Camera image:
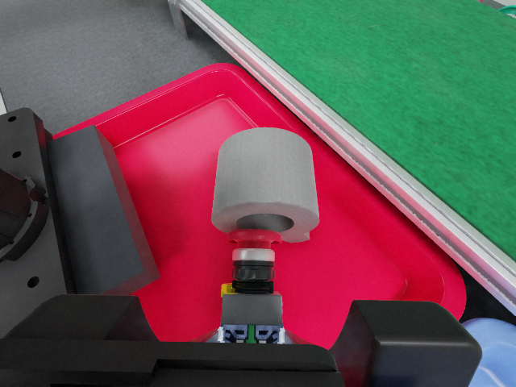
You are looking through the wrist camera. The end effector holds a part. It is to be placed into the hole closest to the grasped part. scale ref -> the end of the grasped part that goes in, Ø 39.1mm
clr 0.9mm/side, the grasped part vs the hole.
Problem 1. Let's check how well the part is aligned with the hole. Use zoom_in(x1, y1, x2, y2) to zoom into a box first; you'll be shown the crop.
zoom_in(160, 160, 370, 370)
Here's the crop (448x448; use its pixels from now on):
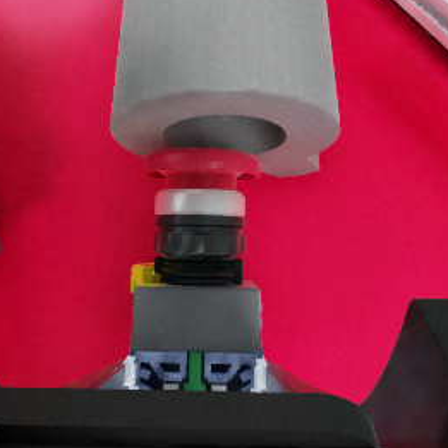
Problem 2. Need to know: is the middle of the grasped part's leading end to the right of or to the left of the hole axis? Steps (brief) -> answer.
Leading end at [201, 152], hole at [224, 138]
Gap along the axis ≈ 3.4 mm
Pushed straight in, it lands at [201, 142]
Its miss has a component of 22.6 px to the left
Scale that way ≈ 2.98 px/mm
Offset = 22.6 / 2.98 = 7.6 mm
Answer: Left
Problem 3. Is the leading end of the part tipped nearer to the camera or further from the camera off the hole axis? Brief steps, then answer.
If it were straight, the part would be seen about 72° from end-on
It's seen about 81° from end-on
Its back end leans 81 - 72 = 9° further from the camera, so its leading end points nearer to the camera
Answer: Nearer
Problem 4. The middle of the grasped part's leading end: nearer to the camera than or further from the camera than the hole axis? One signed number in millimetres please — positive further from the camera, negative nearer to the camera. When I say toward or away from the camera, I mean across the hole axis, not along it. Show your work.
Leading end at [201, 152], hole at [224, 138]
Gap along the axis ≈ 3.4 mm
Pushed straight in, it lands at [201, 142]
Its miss has a component of 4.7 px further from the camera
Scale that way ≈ 1.01 px/mm
Offset = 4.7 / 1.01 = 4.7 mm
Answer: 4.7
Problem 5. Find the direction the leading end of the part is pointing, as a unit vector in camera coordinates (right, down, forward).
[0.02, -0.95, 0.31]
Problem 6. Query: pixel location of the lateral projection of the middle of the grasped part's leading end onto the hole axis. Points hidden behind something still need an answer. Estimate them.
[224, 148]
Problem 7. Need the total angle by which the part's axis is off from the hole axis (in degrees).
9°
